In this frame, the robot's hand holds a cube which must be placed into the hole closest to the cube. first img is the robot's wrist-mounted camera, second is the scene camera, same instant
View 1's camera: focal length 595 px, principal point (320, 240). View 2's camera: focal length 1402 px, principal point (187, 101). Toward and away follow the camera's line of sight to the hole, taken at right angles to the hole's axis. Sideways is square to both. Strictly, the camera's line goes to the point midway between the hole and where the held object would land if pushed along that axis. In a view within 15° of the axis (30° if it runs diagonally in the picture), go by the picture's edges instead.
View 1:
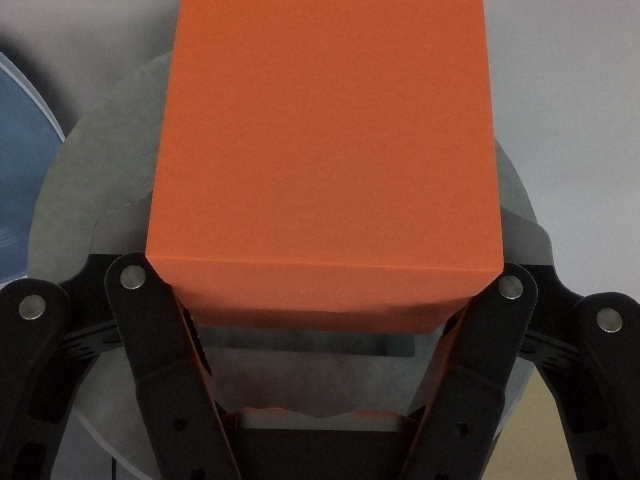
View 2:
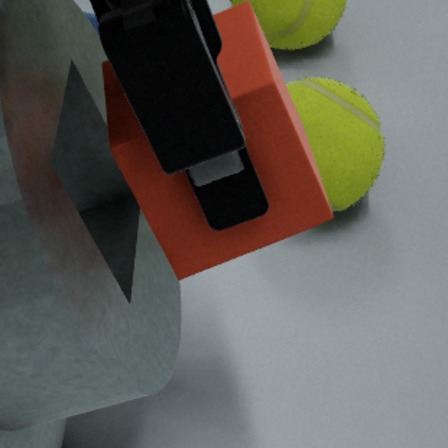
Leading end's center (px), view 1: (319, 224)
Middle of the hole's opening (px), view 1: (306, 242)
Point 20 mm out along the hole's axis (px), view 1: (318, 218)
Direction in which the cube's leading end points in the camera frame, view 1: [-0.03, 0.35, 0.94]
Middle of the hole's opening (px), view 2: (100, 179)
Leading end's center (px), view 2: (138, 169)
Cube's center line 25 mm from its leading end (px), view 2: (202, 143)
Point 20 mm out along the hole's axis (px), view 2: (150, 163)
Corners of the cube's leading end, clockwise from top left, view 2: (100, 61), (164, 186), (178, 282), (108, 149)
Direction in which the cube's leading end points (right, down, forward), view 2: [-0.92, 0.37, 0.11]
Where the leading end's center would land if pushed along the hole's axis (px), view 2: (100, 181)
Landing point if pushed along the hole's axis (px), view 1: (310, 242)

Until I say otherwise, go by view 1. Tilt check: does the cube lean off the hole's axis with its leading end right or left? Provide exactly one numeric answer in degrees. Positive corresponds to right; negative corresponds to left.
8

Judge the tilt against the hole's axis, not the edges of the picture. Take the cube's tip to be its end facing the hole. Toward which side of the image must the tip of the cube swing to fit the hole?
Left

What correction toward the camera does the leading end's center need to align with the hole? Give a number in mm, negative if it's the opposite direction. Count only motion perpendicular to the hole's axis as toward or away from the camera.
0.6

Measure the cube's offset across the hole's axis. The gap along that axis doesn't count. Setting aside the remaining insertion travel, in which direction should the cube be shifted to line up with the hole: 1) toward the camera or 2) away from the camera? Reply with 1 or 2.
1

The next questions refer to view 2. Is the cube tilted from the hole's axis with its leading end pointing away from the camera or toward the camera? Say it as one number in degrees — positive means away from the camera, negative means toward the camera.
-7

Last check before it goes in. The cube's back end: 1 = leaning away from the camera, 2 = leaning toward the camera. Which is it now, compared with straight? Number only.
1
